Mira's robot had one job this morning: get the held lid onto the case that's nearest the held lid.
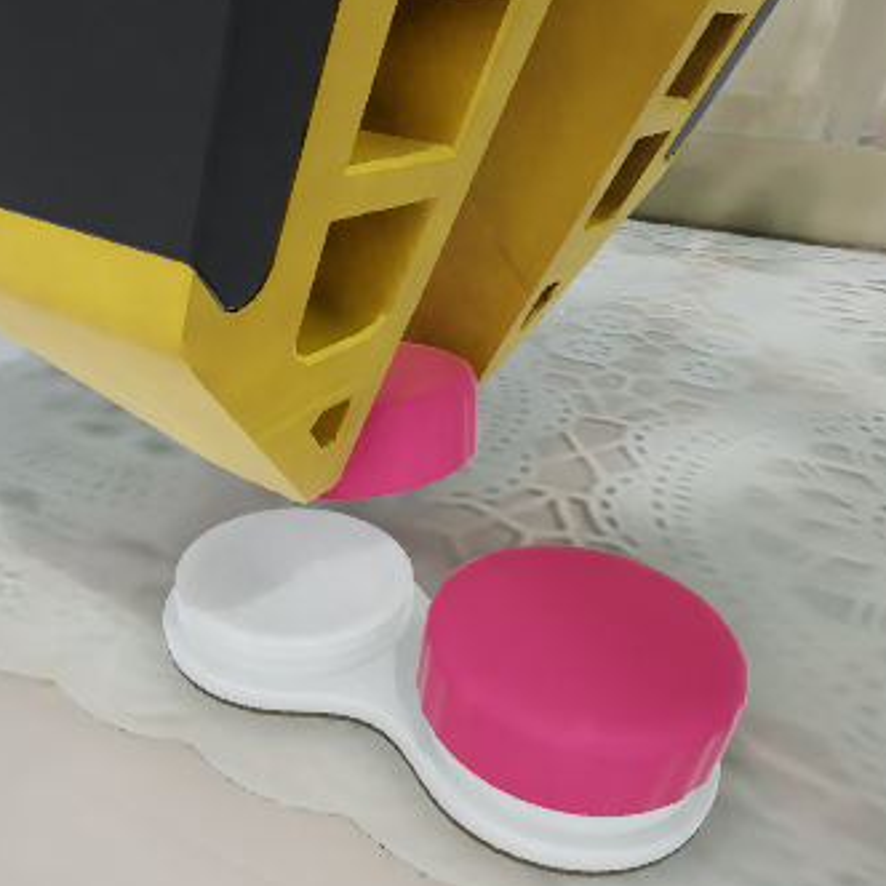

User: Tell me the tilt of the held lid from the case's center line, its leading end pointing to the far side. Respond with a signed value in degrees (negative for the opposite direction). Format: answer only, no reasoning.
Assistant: -4

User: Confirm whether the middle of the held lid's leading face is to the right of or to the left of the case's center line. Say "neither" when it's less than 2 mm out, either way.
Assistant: Right

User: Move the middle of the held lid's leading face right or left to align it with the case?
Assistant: Left

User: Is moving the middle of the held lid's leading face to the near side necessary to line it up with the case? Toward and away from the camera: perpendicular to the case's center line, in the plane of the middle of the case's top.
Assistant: Yes

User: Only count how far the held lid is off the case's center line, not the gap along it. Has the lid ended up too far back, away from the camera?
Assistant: Yes

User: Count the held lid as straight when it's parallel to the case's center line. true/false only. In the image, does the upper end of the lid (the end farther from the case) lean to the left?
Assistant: true

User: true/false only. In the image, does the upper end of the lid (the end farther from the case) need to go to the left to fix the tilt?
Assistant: false

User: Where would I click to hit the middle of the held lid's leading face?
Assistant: [355, 446]

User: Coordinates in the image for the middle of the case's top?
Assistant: [295, 566]

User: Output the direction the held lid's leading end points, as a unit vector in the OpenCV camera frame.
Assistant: [0.07, 0.81, 0.58]

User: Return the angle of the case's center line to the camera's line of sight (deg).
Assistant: 55

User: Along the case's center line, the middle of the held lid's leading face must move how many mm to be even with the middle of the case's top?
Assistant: 8.6 mm

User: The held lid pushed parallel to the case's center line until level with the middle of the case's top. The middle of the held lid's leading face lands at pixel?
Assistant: [353, 510]

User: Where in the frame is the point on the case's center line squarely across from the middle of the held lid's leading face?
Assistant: [293, 498]
